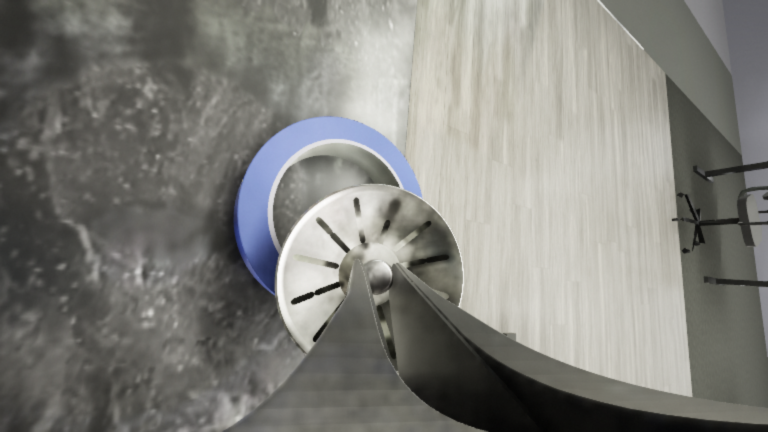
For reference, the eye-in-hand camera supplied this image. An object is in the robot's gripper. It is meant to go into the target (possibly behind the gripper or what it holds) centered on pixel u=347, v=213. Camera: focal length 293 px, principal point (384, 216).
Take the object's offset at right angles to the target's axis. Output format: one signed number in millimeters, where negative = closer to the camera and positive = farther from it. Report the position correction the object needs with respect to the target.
-2.7
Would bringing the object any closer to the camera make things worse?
No
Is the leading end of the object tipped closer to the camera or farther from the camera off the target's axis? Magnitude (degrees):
19 deg farther
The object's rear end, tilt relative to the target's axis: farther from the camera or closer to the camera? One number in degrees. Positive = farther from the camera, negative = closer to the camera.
-19
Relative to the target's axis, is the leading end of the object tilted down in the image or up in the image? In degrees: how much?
2 deg up
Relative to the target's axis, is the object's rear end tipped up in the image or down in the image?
down
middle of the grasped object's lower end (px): (369, 273)
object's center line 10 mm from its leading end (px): (373, 276)
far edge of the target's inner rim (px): (406, 212)
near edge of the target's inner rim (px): (271, 213)
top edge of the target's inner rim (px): (343, 143)
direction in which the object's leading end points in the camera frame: [-0.21, 0.05, 0.98]
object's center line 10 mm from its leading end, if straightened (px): (379, 274)
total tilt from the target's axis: 19 deg
